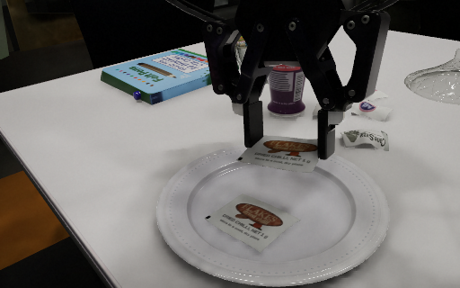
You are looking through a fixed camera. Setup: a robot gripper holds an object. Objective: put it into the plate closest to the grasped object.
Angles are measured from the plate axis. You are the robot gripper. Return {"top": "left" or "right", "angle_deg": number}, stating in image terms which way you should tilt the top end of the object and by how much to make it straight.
{"top": "right", "angle_deg": 8}
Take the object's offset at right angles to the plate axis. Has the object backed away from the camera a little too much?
Yes
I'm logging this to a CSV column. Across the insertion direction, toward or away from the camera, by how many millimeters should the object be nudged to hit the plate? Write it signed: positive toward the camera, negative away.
2.5
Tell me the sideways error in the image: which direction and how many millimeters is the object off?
Right, 12.4 mm
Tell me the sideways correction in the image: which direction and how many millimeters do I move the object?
Left, 12.4 mm
